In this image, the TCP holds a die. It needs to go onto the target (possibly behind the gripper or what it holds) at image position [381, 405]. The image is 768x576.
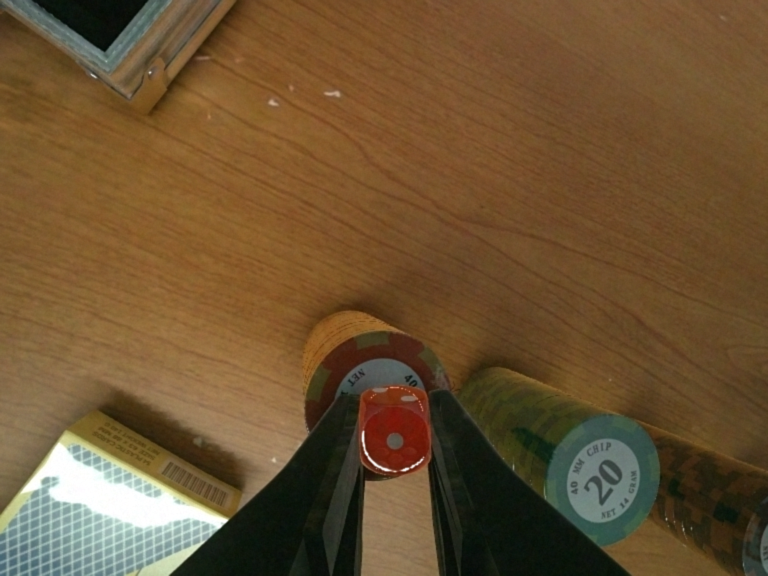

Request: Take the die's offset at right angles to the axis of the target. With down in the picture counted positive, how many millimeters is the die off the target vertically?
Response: 1.8 mm

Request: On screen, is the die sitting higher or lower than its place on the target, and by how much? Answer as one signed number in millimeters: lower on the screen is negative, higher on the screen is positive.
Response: -1.8 mm

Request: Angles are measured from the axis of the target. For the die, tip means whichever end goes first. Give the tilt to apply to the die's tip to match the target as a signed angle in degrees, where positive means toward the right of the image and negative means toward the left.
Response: -13°

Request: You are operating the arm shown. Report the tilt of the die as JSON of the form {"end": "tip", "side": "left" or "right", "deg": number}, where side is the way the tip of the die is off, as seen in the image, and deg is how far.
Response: {"end": "tip", "side": "right", "deg": 13}

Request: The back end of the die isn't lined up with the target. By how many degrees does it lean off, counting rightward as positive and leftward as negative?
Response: -13°

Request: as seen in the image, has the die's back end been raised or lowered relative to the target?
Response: it's been lowered.

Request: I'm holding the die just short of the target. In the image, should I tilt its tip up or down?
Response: Down

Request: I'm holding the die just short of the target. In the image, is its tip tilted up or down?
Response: Up

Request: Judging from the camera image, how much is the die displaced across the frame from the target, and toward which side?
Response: 3.1 mm toward the right

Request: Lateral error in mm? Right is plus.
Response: 3.1 mm
